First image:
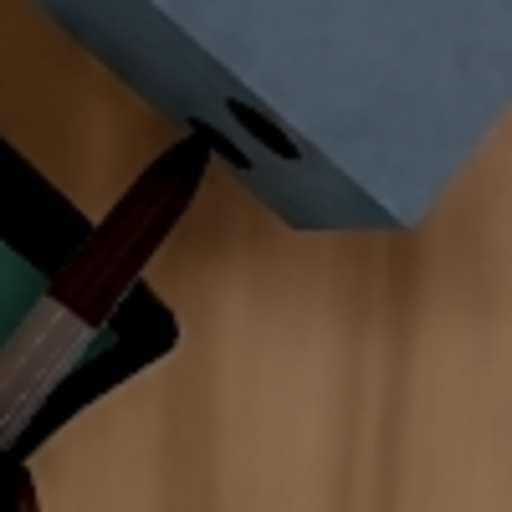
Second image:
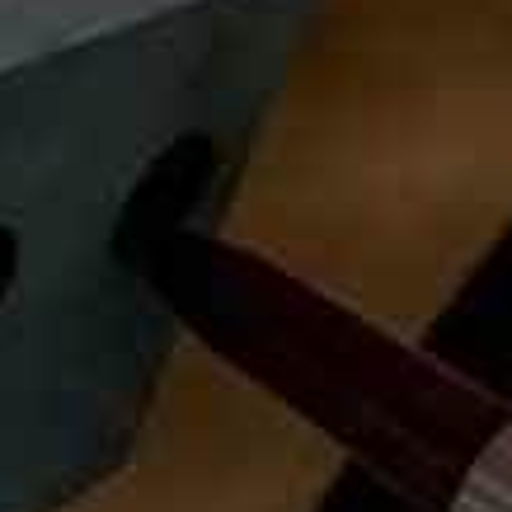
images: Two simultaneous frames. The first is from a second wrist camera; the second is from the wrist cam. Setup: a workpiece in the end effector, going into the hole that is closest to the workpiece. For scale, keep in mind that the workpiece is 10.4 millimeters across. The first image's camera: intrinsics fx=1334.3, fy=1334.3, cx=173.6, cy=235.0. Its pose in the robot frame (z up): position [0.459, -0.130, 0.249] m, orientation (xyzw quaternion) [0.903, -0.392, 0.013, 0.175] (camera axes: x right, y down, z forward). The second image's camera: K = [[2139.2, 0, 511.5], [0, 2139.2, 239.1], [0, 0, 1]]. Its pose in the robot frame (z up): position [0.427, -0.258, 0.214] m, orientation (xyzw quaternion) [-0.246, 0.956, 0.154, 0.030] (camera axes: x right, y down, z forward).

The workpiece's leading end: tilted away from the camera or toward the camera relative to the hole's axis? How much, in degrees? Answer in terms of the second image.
Away, 3°
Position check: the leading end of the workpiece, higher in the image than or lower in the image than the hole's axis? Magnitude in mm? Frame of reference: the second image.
Lower, 3.6 mm
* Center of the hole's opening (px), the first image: (219, 143)
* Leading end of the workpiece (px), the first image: (206, 134)
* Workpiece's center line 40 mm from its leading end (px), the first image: (46, 344)
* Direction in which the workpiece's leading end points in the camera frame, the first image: [0.60, -0.79, 0.16]
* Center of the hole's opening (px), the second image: (163, 198)
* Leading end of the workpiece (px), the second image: (143, 239)
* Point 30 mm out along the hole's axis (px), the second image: (461, 402)
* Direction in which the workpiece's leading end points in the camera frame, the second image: [-0.81, -0.52, 0.27]
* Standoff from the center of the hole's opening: 0.8 mm
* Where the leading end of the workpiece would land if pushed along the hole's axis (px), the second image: (135, 234)
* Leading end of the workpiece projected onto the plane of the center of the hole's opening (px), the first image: (209, 130)
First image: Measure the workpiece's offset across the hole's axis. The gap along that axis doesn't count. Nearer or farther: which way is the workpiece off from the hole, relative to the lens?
Nearer
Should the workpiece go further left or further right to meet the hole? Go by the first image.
right
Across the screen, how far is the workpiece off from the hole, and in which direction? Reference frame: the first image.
2.5 mm to the left
